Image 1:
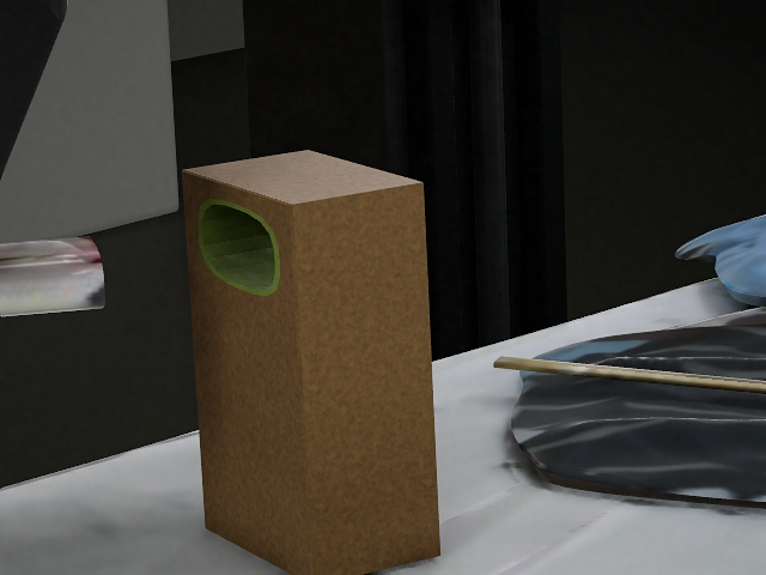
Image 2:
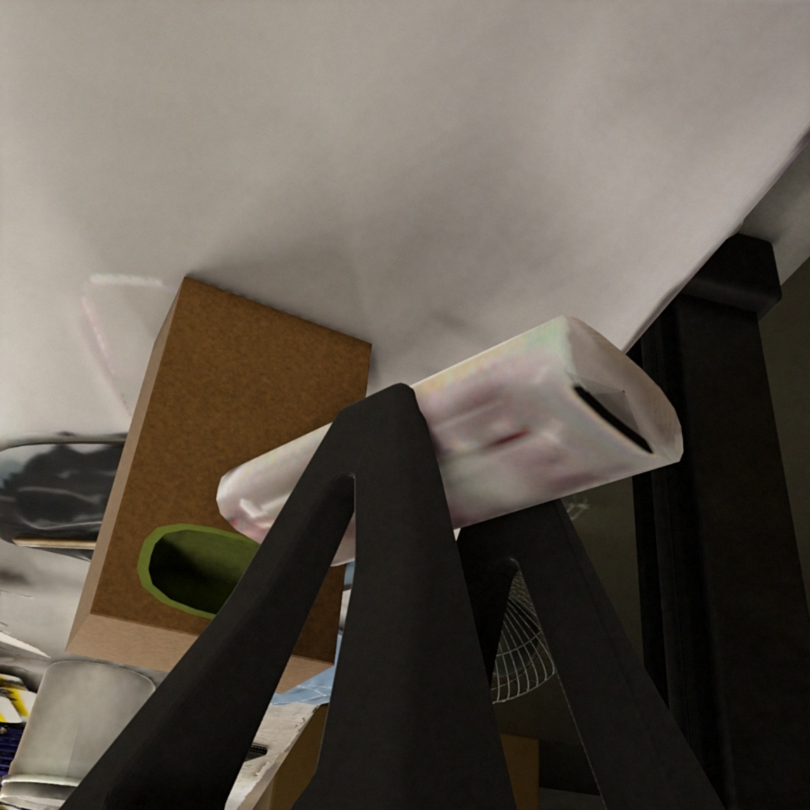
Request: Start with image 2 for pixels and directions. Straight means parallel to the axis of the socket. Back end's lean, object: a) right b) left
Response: a
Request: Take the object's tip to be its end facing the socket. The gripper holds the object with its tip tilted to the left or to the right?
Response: The tip is tilted to the left.
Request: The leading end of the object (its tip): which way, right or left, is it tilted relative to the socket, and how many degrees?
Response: Left, 18.2°
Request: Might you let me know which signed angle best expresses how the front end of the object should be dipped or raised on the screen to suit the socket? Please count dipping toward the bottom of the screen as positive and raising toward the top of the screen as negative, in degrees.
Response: +2.3°
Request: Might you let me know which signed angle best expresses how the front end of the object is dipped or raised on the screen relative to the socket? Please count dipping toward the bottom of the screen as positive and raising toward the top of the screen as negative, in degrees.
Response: -2.3°
